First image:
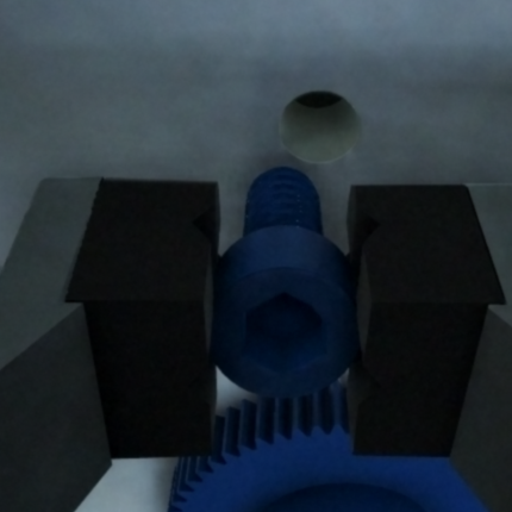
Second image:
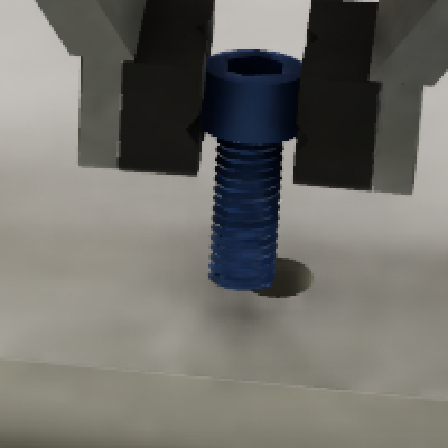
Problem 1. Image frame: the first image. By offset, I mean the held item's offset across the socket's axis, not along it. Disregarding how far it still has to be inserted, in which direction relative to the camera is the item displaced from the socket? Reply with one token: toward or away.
away

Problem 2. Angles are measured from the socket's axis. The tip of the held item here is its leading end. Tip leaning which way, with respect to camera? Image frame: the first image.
Away from the camera.

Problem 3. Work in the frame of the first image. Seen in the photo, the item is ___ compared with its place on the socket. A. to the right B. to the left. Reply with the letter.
B

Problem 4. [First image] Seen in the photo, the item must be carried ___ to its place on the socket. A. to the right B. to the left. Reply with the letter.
A

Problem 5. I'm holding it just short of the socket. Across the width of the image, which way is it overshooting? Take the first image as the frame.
To the left.
